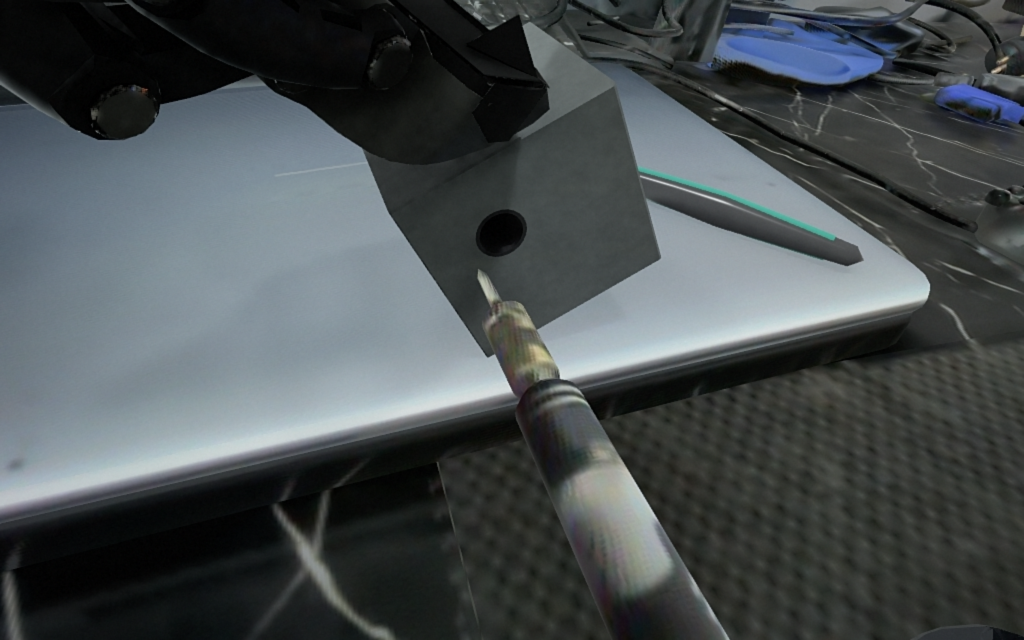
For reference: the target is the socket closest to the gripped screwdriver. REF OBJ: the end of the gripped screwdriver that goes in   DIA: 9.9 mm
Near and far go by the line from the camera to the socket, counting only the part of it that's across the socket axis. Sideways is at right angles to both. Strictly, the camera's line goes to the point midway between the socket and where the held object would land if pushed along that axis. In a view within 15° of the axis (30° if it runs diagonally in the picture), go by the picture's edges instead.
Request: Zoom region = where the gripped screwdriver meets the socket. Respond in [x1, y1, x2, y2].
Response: [350, 180, 580, 410]
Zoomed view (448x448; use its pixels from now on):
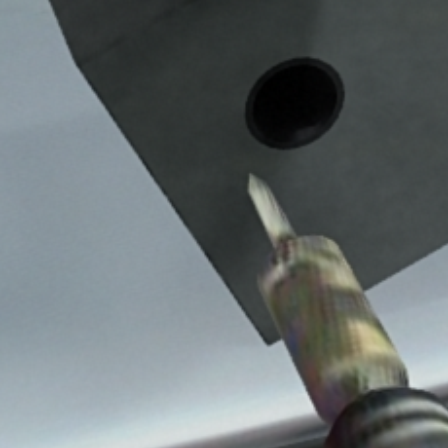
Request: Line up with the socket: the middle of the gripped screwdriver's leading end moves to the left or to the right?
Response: right
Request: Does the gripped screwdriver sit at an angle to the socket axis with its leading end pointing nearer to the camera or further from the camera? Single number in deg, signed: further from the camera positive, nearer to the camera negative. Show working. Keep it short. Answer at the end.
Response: If it were straight, the gripped screwdriver would be seen about 39° from end-on
It's seen about 40° from end-on
Its back end leans 40 - 39 = 1° further from the camera, so its leading end points nearer to the camera
Answer: -1
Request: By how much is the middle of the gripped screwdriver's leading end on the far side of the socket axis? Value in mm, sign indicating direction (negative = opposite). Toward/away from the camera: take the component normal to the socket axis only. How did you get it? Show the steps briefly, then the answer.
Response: Leading end at (250, 173), socket at (295, 104)
Gap along the axis ≈ 3.9 mm
Pushed straight in, it lands at (240, 155)
Its miss has a component of 15.3 px further from the camera
Scale that way ≈ 6.46 px/mm
Offset = 15.3 / 6.46 = 2.4 mm
Answer: 2.4
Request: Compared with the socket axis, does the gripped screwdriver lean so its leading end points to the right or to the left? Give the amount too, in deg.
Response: right, 1 degree
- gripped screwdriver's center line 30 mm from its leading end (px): (335, 338)
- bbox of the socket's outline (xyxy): [252, 64, 337, 142]
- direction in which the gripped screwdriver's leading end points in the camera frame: [-0.33, -0.63, 0.70]
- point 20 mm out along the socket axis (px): (355, 197)
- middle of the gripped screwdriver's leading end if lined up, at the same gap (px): (306, 121)
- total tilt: 1 degree
